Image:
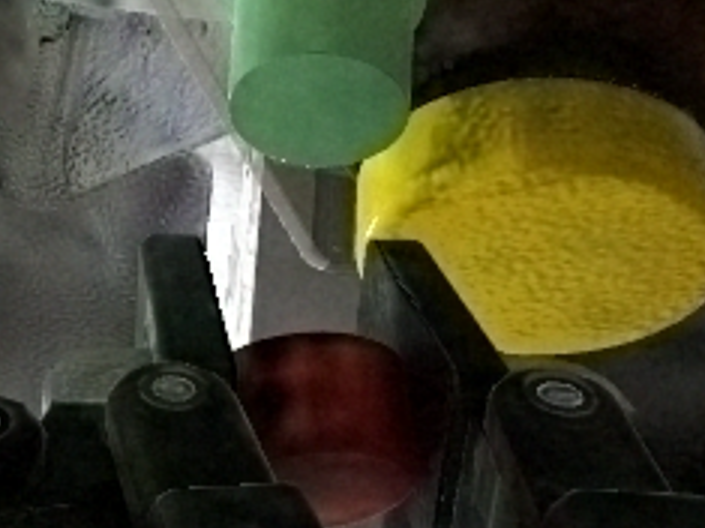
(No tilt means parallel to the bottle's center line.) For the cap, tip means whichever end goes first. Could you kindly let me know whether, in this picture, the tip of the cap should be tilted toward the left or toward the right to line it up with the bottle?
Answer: The tip should be tilted toward the right.
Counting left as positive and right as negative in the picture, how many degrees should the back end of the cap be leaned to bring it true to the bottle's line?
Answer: 10°
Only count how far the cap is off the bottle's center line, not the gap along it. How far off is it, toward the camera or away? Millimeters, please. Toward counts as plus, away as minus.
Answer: -11.8 mm
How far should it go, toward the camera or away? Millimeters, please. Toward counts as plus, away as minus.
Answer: +11.8 mm
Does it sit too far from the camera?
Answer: Yes.
